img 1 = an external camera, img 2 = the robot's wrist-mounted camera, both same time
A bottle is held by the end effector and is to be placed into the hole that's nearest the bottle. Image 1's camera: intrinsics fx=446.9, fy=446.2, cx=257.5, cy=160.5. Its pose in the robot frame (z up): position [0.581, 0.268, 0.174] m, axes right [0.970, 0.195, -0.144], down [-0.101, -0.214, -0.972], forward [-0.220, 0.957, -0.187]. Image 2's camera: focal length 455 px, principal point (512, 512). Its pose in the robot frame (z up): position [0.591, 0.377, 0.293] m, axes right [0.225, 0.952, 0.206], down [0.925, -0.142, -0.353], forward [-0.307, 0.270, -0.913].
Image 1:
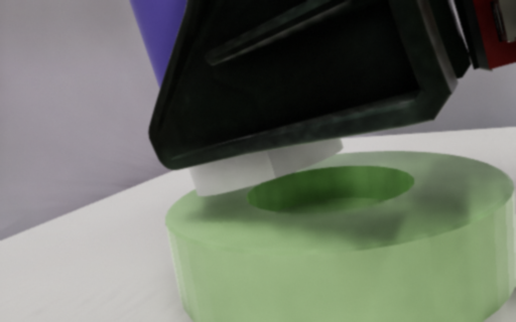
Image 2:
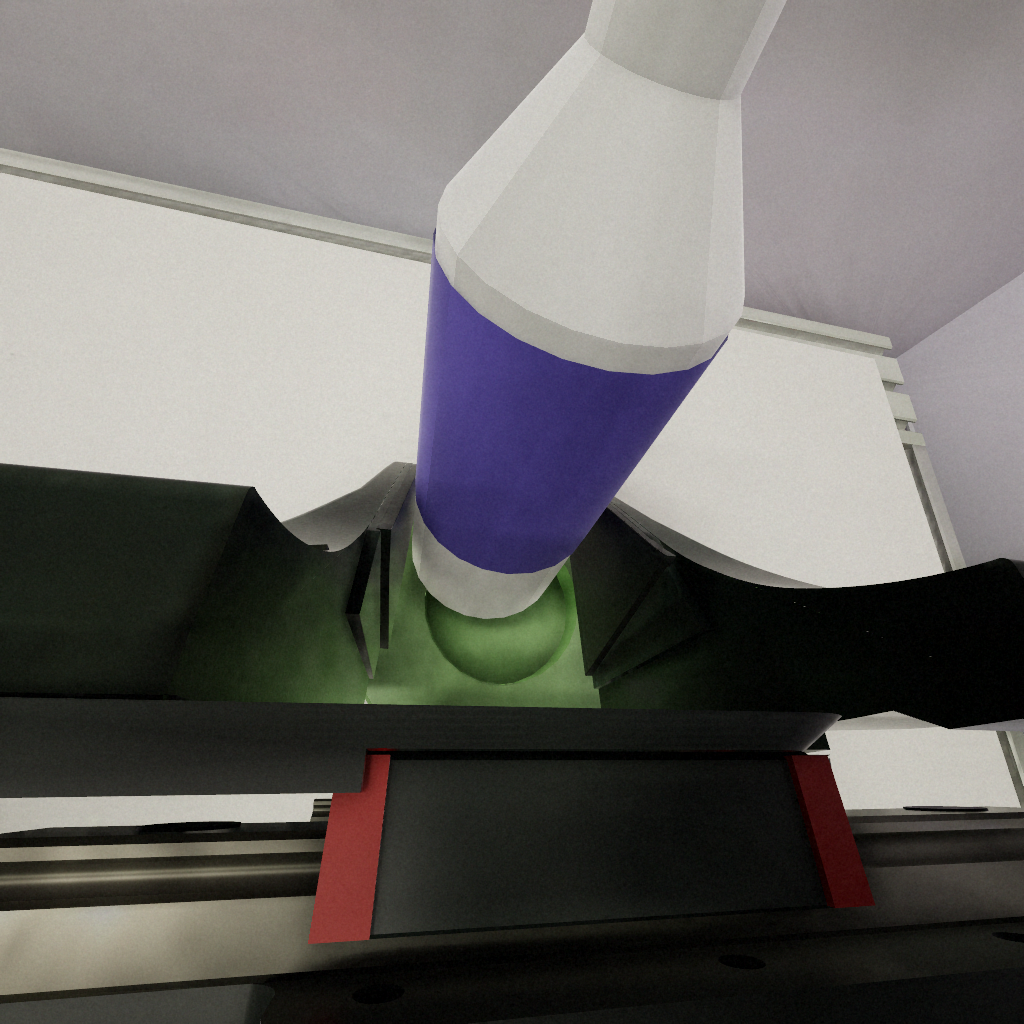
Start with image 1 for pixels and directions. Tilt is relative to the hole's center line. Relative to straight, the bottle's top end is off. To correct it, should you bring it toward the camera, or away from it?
toward
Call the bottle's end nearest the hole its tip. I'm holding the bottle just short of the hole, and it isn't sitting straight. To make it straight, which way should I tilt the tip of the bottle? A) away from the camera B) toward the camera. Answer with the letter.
A
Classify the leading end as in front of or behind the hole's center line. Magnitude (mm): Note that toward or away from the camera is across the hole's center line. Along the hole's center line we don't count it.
In front, 2 mm
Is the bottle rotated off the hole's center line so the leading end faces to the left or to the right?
Right
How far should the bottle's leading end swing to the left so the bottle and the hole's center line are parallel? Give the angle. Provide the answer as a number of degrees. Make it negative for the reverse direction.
10.2
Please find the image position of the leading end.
(269, 169)
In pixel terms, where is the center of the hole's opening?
(327, 185)
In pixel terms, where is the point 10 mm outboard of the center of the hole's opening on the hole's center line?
(324, 156)
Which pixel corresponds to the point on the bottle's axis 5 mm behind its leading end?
(264, 155)
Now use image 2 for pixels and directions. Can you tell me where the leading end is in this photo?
(485, 548)
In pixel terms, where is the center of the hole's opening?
(503, 601)
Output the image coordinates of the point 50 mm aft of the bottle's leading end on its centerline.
(518, 458)
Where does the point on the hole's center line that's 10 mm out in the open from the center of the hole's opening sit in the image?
(509, 596)
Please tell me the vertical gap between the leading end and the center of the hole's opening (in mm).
8 mm
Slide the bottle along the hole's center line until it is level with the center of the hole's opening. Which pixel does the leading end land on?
(481, 555)
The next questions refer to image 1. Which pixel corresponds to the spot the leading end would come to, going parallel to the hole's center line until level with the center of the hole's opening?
(273, 193)
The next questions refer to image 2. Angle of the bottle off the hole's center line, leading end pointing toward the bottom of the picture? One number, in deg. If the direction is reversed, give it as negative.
11.4
